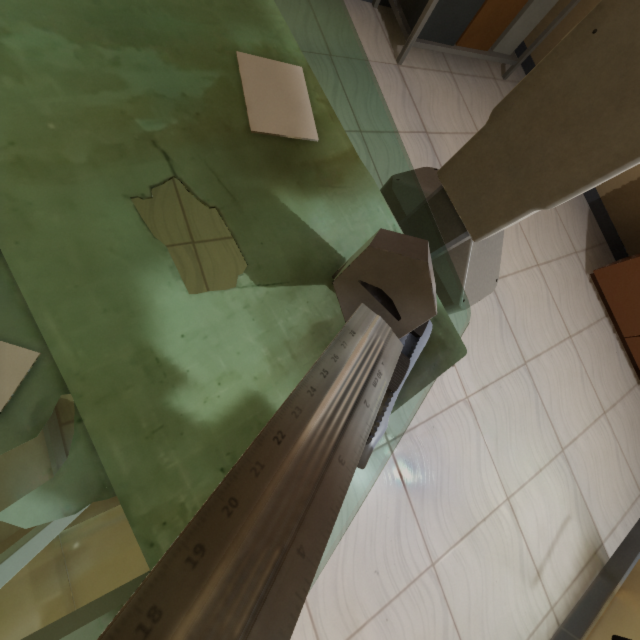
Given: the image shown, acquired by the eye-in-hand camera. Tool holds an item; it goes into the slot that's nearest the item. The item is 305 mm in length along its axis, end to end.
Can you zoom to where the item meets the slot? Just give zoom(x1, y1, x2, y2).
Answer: zoom(150, 200, 530, 580)
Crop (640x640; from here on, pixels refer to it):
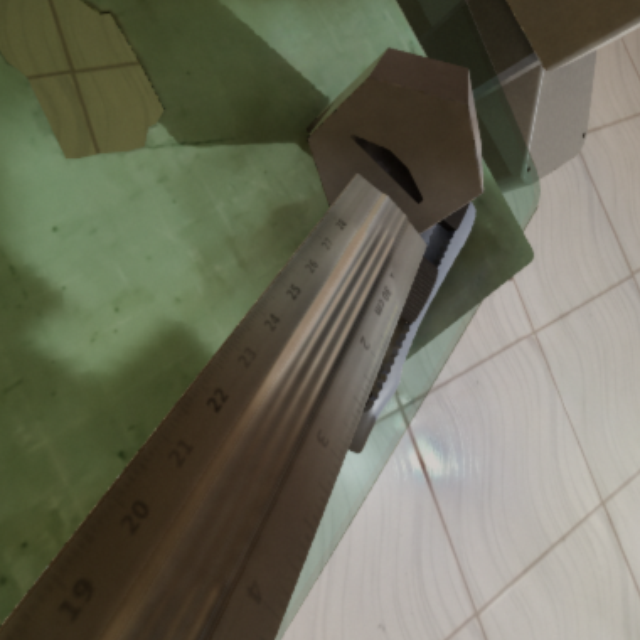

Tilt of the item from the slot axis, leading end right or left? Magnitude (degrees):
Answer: 7 degrees right

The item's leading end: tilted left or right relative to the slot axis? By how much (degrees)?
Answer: 7 degrees right

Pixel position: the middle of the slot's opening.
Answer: (391, 165)

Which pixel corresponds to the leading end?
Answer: (394, 208)

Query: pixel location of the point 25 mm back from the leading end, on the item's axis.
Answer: (369, 251)

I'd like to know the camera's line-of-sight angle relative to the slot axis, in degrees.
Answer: 26

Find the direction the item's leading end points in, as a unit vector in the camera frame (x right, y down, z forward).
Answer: [0.44, -0.46, 0.77]

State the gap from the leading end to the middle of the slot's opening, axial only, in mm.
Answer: 28

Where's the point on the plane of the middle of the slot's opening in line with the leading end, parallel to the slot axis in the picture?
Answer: (404, 170)

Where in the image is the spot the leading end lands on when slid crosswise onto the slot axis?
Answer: (379, 202)

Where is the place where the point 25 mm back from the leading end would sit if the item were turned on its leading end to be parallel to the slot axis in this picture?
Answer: (381, 254)
